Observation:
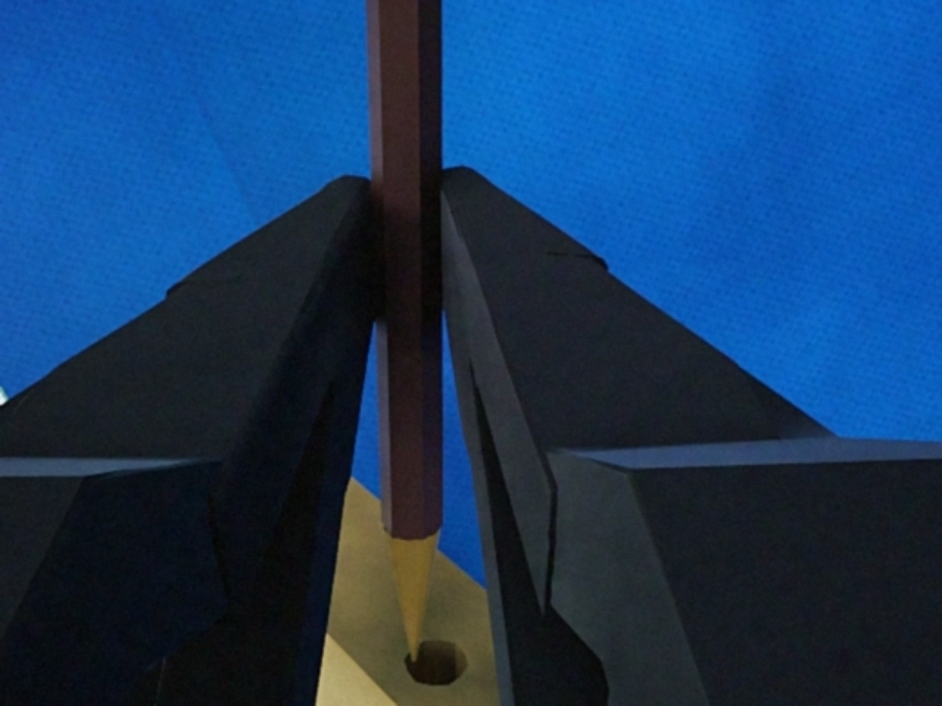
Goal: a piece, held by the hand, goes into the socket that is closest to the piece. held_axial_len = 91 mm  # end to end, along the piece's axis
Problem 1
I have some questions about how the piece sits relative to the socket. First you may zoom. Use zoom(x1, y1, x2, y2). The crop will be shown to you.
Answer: zoom(250, 356, 600, 706)
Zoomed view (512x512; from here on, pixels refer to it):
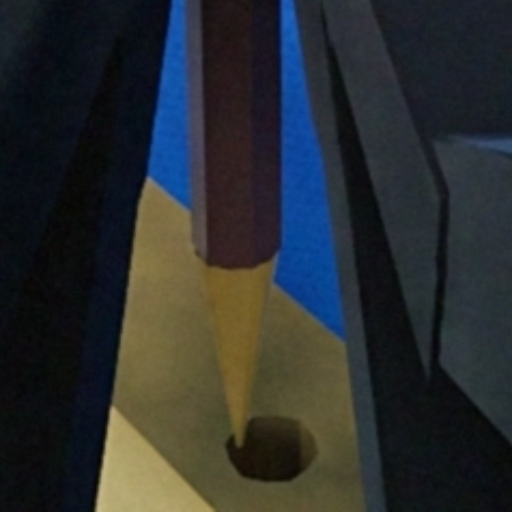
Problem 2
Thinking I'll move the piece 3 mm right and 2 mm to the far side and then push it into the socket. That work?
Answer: Not yet. Swing the piece's tail end 5° to the near side, pivoting on its leading end. Then make that move, and slide it straight in.
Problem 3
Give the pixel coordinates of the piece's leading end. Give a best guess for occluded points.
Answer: [239, 444]
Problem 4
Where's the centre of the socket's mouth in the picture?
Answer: [271, 448]
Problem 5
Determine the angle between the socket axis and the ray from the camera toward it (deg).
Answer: 44
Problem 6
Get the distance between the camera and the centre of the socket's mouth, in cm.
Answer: 14.8 cm
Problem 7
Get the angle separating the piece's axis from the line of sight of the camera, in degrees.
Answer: 49
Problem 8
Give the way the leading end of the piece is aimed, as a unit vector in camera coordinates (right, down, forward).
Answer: [-0.01, 0.90, 0.43]
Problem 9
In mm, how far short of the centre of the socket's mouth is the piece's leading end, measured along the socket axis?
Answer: 3 mm
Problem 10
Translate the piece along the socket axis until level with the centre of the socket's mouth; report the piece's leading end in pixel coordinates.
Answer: [240, 469]
